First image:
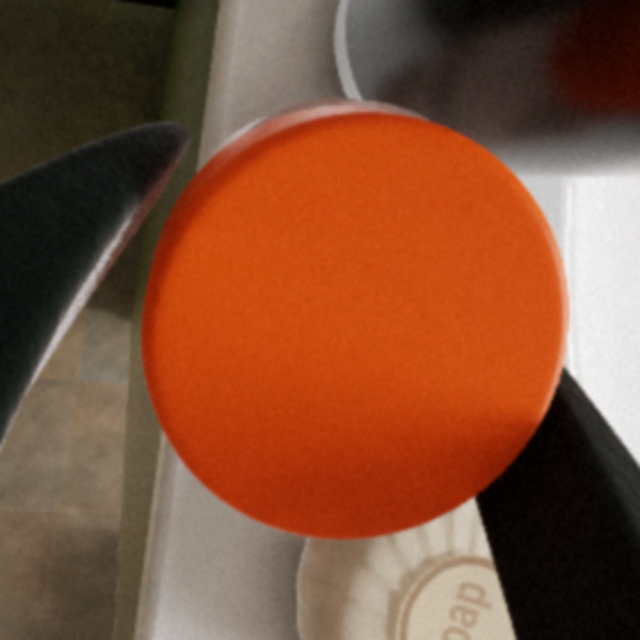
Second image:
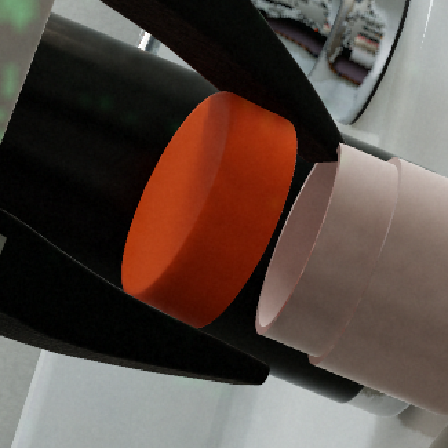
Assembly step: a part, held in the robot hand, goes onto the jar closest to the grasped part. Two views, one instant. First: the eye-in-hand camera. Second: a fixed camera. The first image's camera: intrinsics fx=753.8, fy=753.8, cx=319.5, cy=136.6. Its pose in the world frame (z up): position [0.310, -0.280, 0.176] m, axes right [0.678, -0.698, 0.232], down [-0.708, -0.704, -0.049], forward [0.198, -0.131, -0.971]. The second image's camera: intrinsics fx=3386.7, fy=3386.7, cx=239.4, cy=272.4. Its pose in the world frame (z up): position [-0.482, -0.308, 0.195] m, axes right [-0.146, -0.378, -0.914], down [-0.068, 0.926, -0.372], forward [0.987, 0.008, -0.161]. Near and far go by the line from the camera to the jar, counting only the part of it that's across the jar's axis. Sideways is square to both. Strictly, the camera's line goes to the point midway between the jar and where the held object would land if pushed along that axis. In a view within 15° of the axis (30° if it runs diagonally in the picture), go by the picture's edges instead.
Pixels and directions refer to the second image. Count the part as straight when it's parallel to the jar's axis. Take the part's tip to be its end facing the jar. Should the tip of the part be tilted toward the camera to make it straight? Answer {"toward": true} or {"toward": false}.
{"toward": true}
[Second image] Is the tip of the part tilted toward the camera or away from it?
away
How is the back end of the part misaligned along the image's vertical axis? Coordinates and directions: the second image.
Tilted up
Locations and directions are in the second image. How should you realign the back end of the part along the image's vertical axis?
Tilt it down
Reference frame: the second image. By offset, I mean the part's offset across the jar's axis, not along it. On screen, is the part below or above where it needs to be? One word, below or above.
below
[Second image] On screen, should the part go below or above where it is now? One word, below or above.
above
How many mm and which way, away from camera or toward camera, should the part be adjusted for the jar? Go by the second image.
9.2 mm away from the camera.
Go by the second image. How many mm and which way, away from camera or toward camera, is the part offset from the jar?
9.2 mm toward the camera.
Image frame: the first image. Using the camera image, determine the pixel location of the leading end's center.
(340, 293)
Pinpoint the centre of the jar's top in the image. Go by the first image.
(362, 248)
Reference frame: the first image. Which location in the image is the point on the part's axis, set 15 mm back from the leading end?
(363, 328)
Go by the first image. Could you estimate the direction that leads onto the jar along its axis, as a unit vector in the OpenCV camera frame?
[-0.23, 0.05, 0.97]
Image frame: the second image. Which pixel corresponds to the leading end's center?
(238, 224)
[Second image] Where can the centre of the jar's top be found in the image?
(297, 237)
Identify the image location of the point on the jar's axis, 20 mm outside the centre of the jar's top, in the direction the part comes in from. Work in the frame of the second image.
(222, 206)
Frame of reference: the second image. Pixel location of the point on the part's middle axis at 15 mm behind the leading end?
(184, 198)
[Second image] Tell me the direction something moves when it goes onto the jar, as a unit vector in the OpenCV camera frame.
[0.91, 0.37, 0.16]
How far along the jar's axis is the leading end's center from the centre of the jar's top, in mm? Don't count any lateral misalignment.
16.1 mm
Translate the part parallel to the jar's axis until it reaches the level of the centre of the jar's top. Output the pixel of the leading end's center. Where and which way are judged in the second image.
(300, 249)
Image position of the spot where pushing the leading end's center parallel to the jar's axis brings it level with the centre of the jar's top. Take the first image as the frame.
(315, 278)
